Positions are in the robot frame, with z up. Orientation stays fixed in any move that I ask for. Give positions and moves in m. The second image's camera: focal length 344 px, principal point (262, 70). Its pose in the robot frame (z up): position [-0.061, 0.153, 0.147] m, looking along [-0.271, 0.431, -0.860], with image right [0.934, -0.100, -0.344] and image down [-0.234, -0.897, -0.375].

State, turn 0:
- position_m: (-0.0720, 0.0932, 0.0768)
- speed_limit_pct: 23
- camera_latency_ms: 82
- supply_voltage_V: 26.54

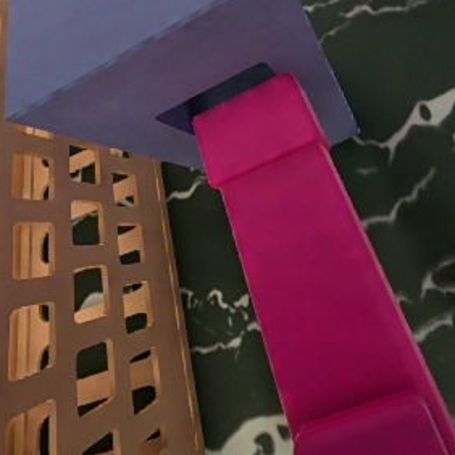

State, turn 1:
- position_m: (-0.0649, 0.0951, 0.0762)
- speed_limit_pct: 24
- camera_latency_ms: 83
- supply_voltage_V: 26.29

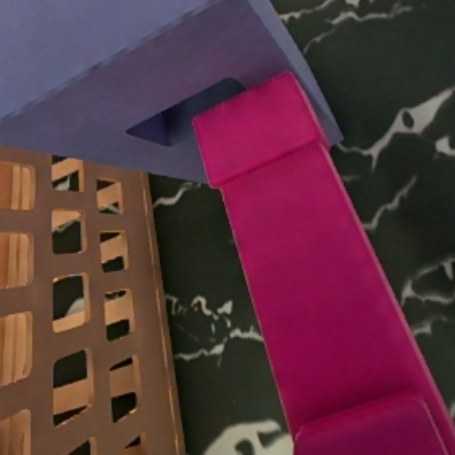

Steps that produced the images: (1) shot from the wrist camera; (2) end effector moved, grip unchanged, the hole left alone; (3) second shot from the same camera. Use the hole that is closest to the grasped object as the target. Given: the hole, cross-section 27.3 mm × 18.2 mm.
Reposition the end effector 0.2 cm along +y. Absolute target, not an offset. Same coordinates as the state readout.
(-0.0649, 0.0971, 0.0762)
